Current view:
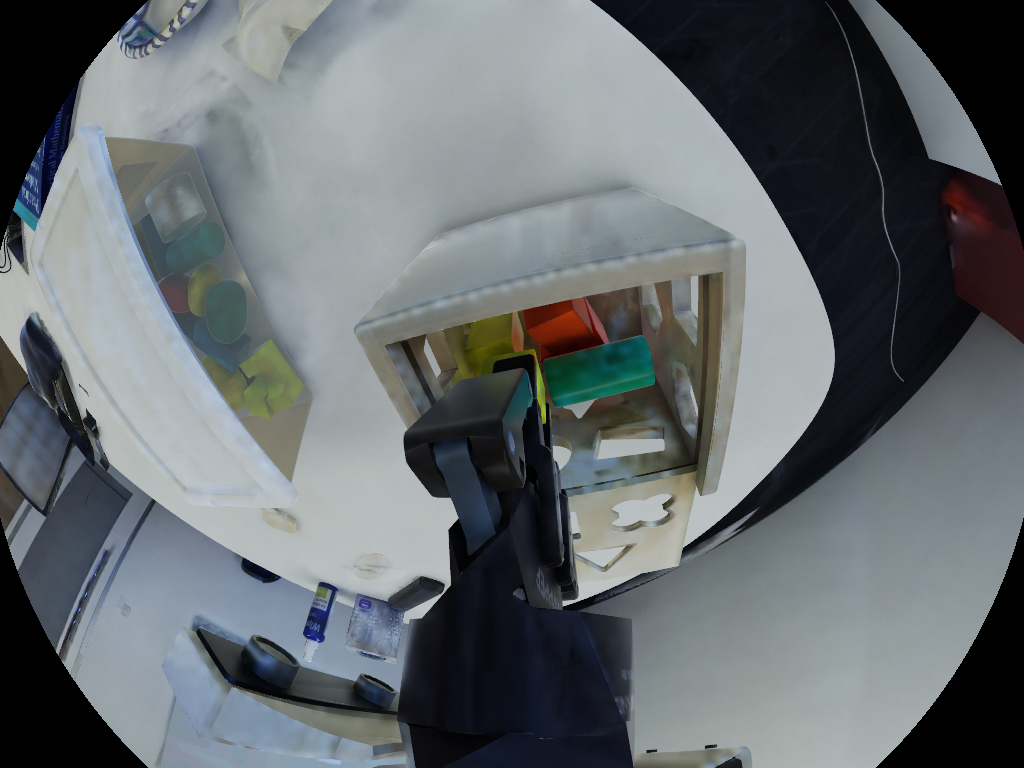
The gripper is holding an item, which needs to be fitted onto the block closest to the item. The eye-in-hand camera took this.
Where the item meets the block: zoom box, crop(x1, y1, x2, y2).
crop(420, 260, 600, 440)
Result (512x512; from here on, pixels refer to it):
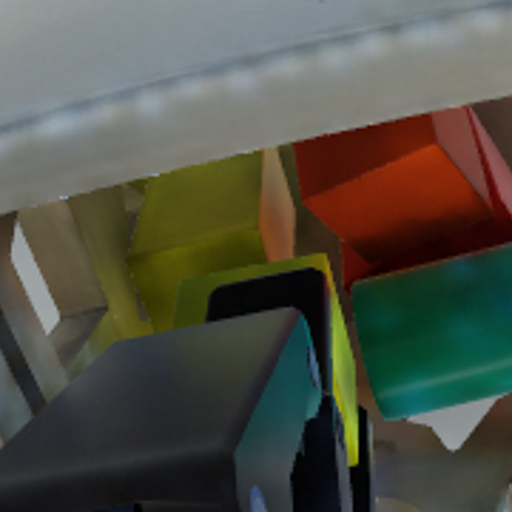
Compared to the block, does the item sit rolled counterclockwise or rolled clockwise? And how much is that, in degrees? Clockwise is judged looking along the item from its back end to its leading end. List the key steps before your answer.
Across its leading end, its midline runs from (199, 335) to (341, 310)
Matched to the block, that would run from (200, 336) to (341, 308)
So it's rolled about 2° clockwise
Answer: 2° clockwise
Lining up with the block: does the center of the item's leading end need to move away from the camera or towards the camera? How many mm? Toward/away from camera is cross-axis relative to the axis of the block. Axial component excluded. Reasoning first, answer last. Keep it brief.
Leading end at (269, 322), block at (210, 301)
Gap along the axis ≈ 10.4 mm
Pushed straight on, it lands at (271, 294)
Its miss has a component of 12.5 px towards the camera
Scale that way ≈ 3.92 px/mm
Offset = 12.5 / 3.92 = 3.2 mm
Answer: 3.2 mm away
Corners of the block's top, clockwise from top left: (123, 260), (257, 228), (294, 341), (167, 367)
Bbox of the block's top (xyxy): [123, 228, 294, 367]
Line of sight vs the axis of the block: 34°
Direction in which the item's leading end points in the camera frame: [0.04, -0.64, 0.77]
